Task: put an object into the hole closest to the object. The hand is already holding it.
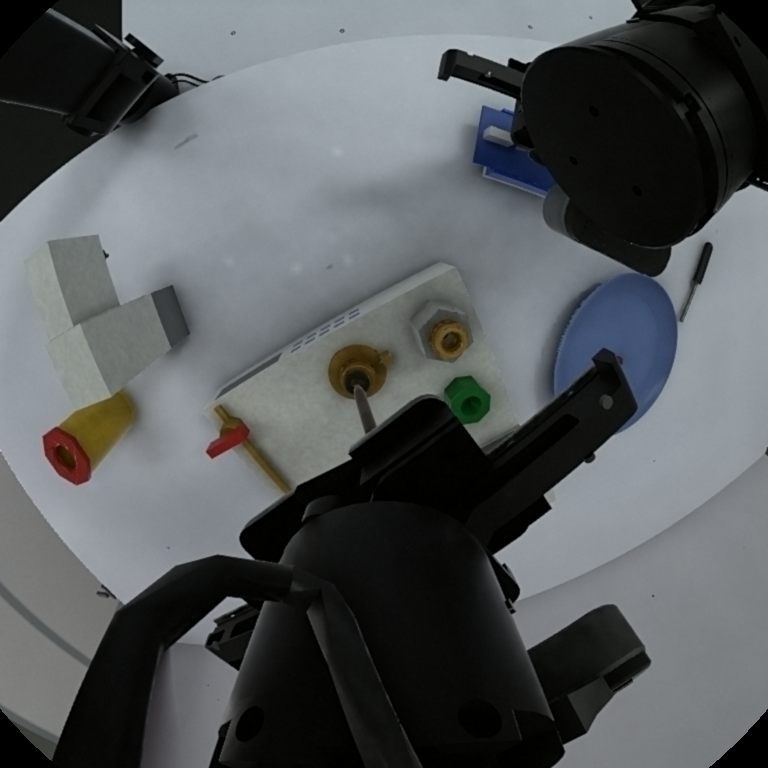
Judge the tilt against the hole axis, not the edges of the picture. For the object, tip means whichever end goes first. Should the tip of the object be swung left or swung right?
It should be swung right.

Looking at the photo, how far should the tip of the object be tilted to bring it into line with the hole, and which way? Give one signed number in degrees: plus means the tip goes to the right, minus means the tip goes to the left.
6°

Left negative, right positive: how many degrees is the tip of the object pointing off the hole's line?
-6°

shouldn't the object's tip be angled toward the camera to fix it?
no

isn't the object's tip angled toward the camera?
yes

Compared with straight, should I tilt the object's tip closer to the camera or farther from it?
Farther from the camera.
